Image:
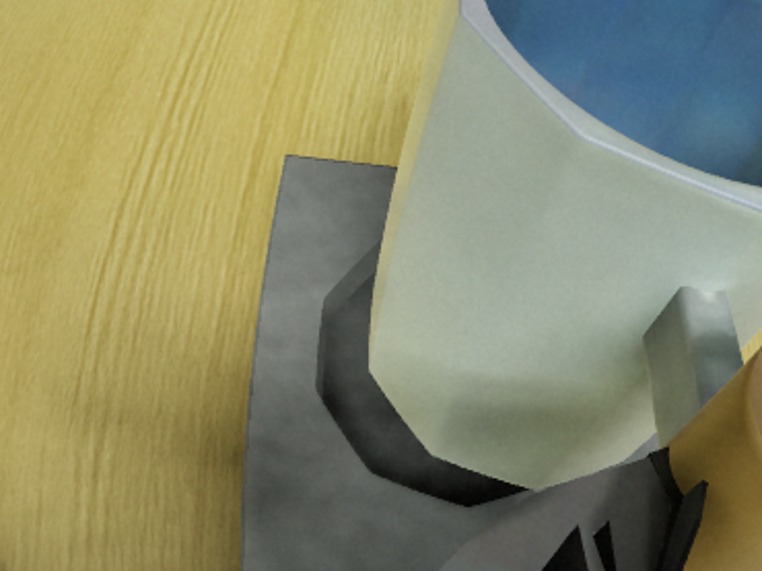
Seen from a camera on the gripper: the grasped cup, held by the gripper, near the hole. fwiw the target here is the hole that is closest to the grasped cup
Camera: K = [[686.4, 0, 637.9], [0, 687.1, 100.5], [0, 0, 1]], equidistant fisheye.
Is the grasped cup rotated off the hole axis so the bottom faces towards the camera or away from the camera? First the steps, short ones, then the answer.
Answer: Bottom at (517, 346)
50 mm back along its center line: (582, 228)
If it were straight, that would be at (558, 271)
The difference has a component of 52.4 px away from the camera
At about 4.17 px/mm, that's 52.4 / 4.17 = 12.6 mm
Its top leans asin(12.6 / 50) = 15° that way, so its bottom points towards the camera
=> towards

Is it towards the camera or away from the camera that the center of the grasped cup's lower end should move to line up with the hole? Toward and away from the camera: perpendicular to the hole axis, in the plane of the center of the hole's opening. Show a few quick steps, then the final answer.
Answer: Bottom at (517, 346), hole at (465, 355)
Gap along the axis ≈ 14.5 mm
Pushed straight in, it lands at (509, 361)
Its miss has a component of 12.5 px away from the camera
Scale that way ≈ 3.28 px/mm
Offset = 12.5 / 3.28 = 3.8 mm
=> towards

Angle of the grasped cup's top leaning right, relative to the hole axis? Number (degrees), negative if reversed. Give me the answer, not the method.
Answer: 1
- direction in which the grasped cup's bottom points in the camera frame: [-0.40, 0.75, 0.53]
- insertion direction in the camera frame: [-0.32, 0.61, 0.73]
